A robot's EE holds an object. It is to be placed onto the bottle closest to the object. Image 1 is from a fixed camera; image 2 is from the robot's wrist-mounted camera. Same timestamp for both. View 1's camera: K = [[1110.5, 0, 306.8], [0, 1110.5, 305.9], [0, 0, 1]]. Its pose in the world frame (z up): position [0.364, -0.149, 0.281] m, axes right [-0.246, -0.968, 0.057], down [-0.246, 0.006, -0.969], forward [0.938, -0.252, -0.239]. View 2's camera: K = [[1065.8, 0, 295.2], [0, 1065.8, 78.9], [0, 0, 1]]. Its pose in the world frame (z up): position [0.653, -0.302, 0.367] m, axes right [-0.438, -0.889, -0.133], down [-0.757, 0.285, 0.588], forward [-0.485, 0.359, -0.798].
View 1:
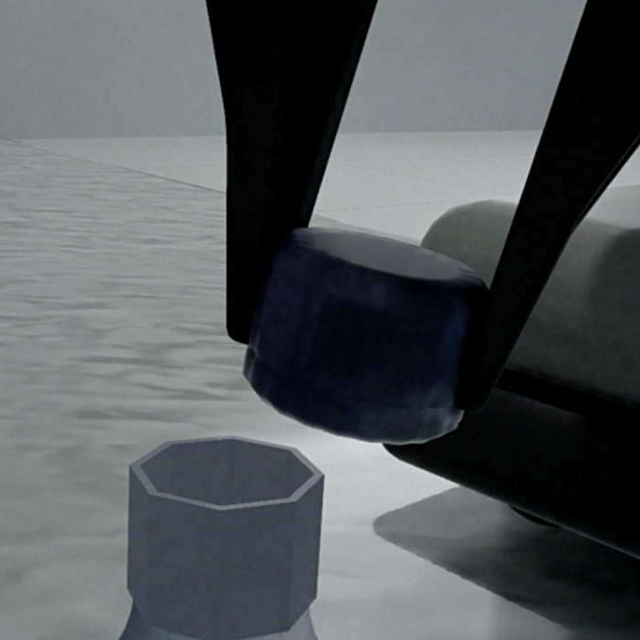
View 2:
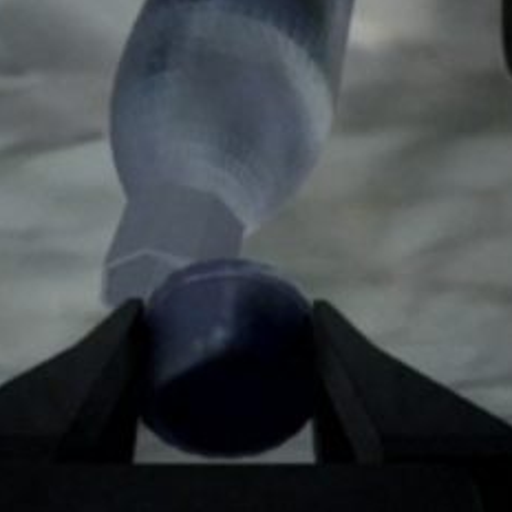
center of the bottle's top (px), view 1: [227, 469]
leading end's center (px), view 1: [348, 402]
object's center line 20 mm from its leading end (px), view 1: [378, 280]
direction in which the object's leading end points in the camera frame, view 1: [-0.22, 0.94, 0.25]
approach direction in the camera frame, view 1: [-0.06, 0.97, 0.24]
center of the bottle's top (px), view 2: [162, 297]
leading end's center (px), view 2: [228, 311]
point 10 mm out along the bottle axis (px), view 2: [151, 333]
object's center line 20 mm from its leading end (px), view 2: [225, 393]
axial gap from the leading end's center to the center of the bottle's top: 9.9 mm
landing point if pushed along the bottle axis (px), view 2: [237, 275]
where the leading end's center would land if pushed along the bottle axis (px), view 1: [344, 462]

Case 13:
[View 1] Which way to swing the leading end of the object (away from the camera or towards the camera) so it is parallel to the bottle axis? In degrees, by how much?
towards, 1 deg

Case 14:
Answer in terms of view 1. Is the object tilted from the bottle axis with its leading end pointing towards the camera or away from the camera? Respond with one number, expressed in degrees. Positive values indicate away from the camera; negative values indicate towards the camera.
1

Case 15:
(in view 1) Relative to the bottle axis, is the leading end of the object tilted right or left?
left

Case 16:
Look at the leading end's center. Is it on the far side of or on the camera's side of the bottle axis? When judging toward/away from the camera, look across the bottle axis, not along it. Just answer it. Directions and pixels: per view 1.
far side

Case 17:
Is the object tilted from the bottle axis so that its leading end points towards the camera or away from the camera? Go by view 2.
away

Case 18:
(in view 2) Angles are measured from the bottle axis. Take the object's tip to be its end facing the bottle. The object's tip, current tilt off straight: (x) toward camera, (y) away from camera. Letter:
y
